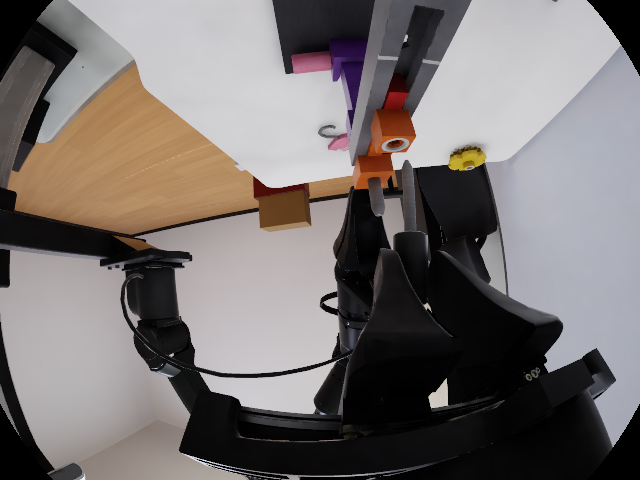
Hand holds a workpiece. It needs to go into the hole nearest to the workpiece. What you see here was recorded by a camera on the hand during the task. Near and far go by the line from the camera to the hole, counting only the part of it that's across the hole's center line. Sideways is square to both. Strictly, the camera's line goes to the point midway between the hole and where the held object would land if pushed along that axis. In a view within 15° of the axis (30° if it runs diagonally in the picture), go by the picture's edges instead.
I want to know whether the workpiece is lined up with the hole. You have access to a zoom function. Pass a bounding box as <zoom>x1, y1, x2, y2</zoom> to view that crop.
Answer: <zoom>350, 130, 450, 230</zoom>
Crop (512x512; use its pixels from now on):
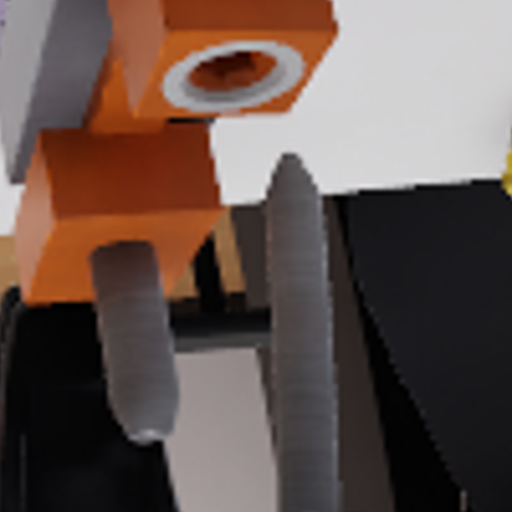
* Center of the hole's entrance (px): (233, 77)
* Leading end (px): (289, 154)
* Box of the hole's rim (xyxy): [184, 53, 281, 100]
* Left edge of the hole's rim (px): (185, 88)
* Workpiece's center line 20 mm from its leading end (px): (302, 333)
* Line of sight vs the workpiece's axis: 62 degrees
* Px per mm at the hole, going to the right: 9.6
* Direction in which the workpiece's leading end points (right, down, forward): [0.05, -0.99, 0.16]
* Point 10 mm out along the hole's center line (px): (253, 164)
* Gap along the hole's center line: 6.9 mm
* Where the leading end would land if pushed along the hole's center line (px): (275, 96)
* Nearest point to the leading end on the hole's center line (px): (247, 137)
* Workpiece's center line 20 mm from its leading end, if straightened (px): (328, 335)
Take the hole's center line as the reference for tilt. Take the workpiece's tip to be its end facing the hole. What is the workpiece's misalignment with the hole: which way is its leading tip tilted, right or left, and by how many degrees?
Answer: Right, 7 degrees
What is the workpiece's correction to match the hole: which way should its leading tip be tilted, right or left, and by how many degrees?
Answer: Left, 7 degrees
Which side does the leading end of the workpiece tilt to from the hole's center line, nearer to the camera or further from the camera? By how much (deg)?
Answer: Further, 5 degrees
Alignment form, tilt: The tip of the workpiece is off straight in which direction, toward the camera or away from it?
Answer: The tip is off straight by 5° away from the camera.
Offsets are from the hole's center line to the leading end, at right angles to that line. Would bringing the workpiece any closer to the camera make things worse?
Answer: No
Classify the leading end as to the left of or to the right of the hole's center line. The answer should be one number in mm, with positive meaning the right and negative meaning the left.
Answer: 3.8
